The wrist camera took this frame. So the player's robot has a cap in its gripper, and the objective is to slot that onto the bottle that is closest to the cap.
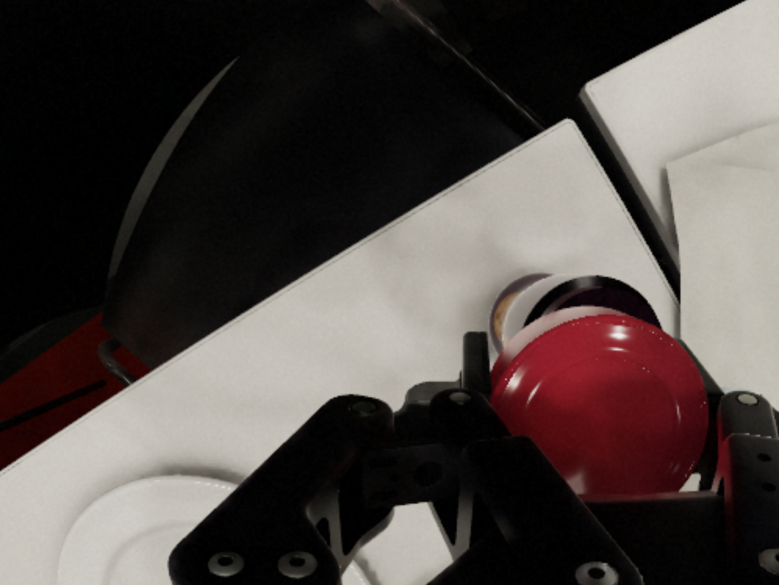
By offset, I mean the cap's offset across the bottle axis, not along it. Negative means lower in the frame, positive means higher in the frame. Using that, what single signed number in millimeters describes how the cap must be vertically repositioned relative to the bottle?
+6.8 mm
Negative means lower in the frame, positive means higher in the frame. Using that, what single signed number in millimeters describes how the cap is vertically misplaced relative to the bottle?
-6.8 mm
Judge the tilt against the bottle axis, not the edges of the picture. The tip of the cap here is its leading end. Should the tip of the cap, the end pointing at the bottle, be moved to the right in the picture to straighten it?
No
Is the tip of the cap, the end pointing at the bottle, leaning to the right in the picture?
Yes
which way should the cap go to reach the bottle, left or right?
right
